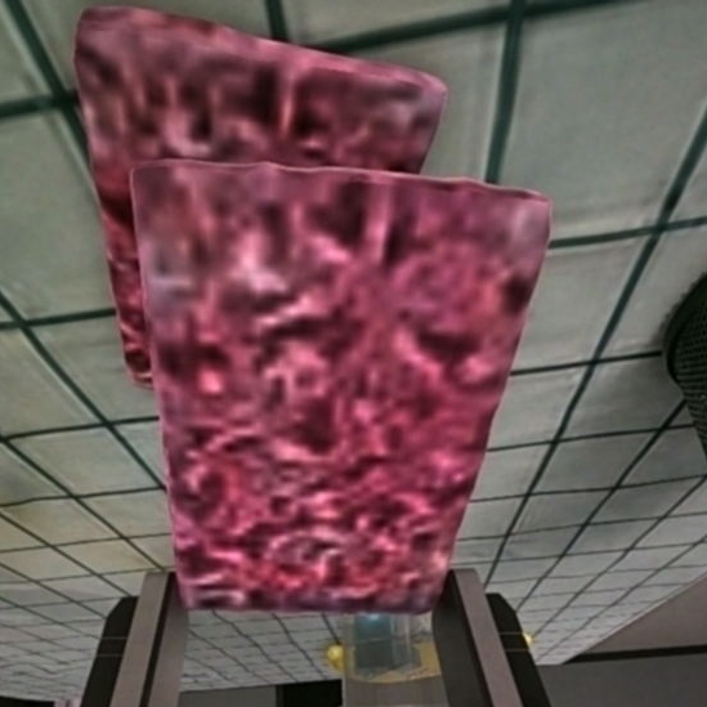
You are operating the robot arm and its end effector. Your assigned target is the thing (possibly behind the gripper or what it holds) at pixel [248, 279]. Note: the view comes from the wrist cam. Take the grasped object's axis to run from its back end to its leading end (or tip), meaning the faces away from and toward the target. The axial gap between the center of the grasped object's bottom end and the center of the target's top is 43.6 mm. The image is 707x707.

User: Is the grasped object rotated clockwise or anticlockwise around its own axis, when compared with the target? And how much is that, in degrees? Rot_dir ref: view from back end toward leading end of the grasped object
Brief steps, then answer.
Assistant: Across its leading end, its midline runs from [164, 435] to [479, 447]
Matched to the target, that would run from [164, 422] to [474, 459]
So it's rolled about 5° anticlockwise
So: Anticlockwise, 5 deg
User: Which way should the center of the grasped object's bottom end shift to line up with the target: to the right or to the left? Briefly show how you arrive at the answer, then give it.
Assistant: Leading end at [324, 441], target at [248, 279]
Gap along the axis ≈ 43.6 mm
Pushed straight on, it lands at [311, 272]
Its miss has a component of 63.6 px to the right
Scale that way ≈ 4.5 px/mm
Offset = 63.6 / 4.5 = 14.1 mm
So: Left
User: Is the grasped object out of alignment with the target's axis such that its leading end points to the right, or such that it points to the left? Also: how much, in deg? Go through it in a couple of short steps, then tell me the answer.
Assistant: Leading end at [324, 441]
10 mm back along its center line: [327, 474]
If it were straight, that would be at [328, 489]
The difference has a component of 1.7 px to the left
At about 5.61 px/mm, that's 1.7 / 5.61 = 0.3 mm
Its back end leans asin(0.3 / 10) = 2° that way, so its leading end points to the right
So: Right, 2 deg
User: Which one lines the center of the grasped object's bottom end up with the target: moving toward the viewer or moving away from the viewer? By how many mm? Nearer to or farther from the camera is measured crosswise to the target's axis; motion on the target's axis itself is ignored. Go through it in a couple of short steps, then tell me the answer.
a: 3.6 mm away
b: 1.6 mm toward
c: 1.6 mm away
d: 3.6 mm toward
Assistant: Leading end at [324, 441], target at [248, 279]
Gap along the axis ≈ 43.6 mm
Pushed straight on, it lands at [311, 272]
Its miss has a component of 5.7 px toward the viewer
Scale that way ≈ 3.5 px/mm
Offset = 5.7 / 3.5 = 1.6 mm
So: c
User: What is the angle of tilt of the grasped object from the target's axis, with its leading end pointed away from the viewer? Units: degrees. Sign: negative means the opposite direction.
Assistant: +25
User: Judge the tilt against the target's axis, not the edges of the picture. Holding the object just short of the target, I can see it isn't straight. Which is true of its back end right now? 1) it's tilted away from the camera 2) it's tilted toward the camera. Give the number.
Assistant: 2
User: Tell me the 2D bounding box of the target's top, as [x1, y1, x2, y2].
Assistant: [62, 17, 458, 404]
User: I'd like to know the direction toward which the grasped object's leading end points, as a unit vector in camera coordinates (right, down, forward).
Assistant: [-0.02, -0.64, 0.77]
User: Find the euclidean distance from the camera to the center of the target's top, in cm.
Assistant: 13.7 cm
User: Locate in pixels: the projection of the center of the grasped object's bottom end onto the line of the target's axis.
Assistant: [250, 449]
